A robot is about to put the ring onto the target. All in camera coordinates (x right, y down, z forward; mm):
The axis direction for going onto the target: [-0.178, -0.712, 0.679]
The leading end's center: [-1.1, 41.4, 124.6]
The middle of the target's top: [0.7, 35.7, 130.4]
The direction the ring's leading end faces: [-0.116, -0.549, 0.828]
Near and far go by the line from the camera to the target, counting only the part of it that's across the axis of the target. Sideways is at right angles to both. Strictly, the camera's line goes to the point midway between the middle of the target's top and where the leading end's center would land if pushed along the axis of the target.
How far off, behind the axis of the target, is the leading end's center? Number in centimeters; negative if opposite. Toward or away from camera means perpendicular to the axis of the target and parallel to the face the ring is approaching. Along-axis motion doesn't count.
-0.05
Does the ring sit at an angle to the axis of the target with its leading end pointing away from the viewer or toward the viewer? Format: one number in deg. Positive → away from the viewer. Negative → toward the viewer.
+13
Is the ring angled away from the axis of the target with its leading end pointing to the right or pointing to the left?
Right
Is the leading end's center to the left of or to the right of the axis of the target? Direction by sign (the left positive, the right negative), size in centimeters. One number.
+0.32
